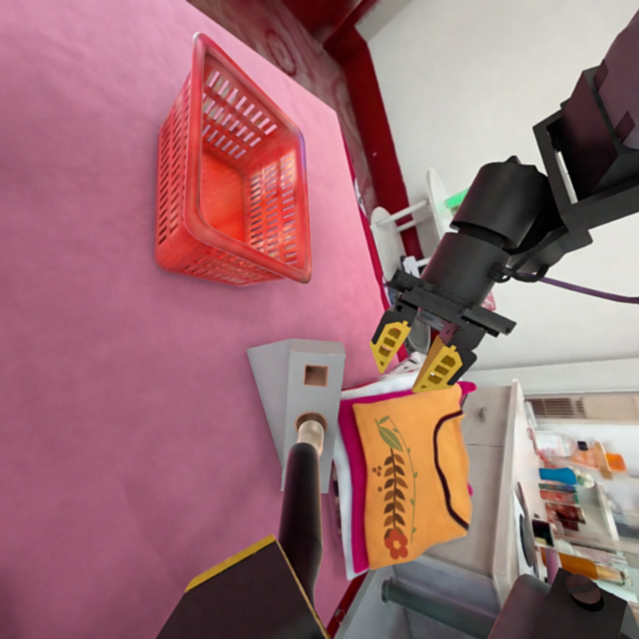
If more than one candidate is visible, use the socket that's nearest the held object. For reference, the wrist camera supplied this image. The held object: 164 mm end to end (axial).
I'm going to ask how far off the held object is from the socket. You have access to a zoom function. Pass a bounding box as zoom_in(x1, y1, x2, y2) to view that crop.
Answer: zoom_in(230, 380, 380, 530)
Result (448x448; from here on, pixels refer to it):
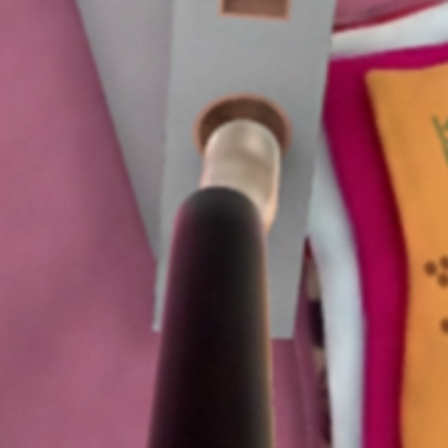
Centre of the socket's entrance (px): (242,134)
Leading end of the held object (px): (242,152)
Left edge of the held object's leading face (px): (206,151)
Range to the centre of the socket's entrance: 29.0 cm
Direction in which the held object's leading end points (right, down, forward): [-0.02, -0.10, 1.00]
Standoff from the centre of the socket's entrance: 8.3 mm
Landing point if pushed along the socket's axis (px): (242,134)
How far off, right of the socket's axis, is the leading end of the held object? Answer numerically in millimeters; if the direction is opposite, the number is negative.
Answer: +0.1
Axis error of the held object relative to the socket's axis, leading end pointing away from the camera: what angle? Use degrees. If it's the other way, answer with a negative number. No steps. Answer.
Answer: +12
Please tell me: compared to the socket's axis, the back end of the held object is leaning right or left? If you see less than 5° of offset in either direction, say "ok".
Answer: ok
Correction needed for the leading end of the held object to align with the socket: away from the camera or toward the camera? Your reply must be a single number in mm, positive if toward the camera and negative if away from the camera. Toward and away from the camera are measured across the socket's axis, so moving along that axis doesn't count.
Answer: +0.3
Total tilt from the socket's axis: 12°
